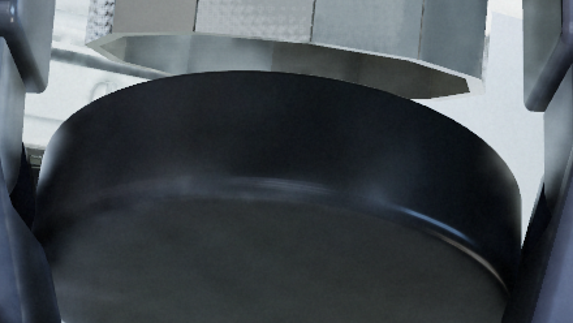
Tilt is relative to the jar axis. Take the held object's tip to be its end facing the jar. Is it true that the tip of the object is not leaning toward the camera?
Yes
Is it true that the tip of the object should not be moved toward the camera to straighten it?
No
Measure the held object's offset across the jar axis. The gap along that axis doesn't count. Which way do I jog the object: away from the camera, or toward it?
away
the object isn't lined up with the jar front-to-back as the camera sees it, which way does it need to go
back, away from the camera
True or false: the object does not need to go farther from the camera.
False
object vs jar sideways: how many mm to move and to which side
0.8 mm, left
